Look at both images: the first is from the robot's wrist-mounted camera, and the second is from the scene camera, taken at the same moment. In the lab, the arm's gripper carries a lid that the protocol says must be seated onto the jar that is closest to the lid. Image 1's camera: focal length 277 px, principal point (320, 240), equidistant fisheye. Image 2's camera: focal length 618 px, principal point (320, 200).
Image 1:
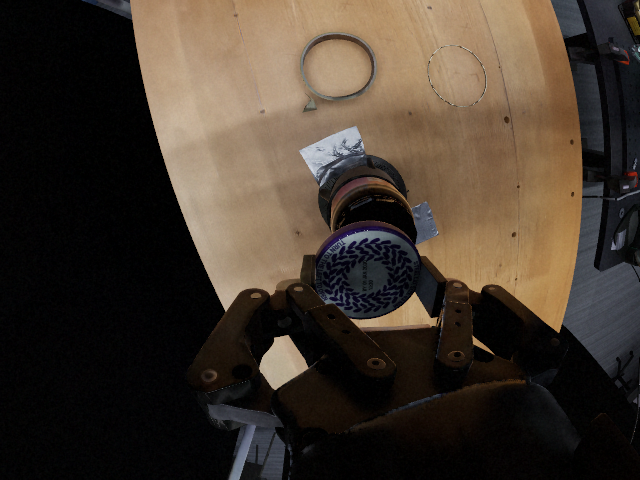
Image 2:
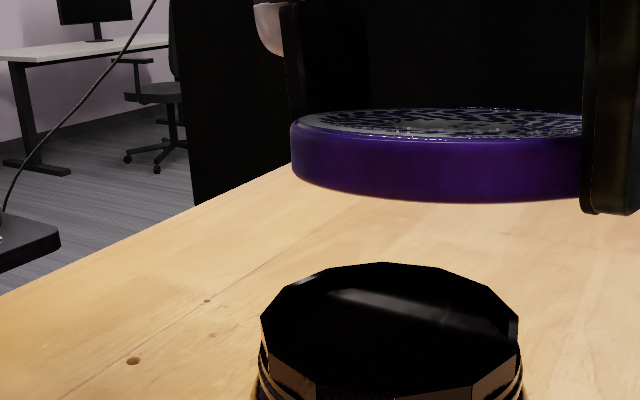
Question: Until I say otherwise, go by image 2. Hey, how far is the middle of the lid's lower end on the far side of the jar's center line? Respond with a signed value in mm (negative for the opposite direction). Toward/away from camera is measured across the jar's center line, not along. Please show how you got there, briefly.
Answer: Image 2: leading end at (451, 168), jar at (388, 315)
Image 1: leading end at (366, 269), jar at (378, 239)
Let g be the gap along the axis, d the offset away from image 2's camera, and s the offset to the right in image 2
s ≈ 12.9 mm
In image 2 it looks 30.2 mm out along the axis: 0.87 g + 0.5 d - 0.03 s = 30.2
In image 1 it looks 14.6 mm out along the axis: 0.39 g + 0.9 d + 0.2 s = 14.6
Solving: g = 36.6 mm, d = -2.5 mm
So: -2.5
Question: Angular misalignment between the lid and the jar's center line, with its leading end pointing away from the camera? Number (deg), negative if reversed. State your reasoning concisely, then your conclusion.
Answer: If it were straight, the lid would be seen about 74° from end-on
It's seen about 80° from end-on
Its rear end leans 80 - 74 = 6° away from the camera, so its leading end points toward the camera
So: -6
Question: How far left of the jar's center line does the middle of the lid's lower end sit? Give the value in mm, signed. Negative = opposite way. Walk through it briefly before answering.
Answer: Leading end at (451, 168), jar at (388, 315)
Gap along the axis ≈ 36.8 mm
Pushed straight on, it lands at (445, 324)
Its miss has a component of 57.3 px right
Scale that way ≈ 4.42 px/mm
Offset = 57.3 / 4.42 = 13.0 mm
So: -13.0
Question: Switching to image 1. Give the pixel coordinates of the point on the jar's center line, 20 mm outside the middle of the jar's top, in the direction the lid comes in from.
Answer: (382, 251)
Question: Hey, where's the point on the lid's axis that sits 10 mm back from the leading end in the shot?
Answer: (368, 279)
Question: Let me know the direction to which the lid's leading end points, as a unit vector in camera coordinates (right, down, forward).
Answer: [-0.01, -0.45, 0.89]
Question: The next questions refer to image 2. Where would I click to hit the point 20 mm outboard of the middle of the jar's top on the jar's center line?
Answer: (388, 236)
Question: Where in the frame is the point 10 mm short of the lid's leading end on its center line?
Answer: (453, 119)
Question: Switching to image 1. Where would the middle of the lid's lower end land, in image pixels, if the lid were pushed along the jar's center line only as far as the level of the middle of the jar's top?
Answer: (361, 246)
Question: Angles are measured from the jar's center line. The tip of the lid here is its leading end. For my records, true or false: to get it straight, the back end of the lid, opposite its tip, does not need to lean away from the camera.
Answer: True
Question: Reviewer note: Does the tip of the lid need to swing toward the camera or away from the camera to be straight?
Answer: The tip needs to swing 6° away from the camera.
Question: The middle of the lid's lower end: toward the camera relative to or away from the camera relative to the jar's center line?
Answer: Away
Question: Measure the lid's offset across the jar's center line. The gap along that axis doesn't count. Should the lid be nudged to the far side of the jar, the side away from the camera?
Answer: No
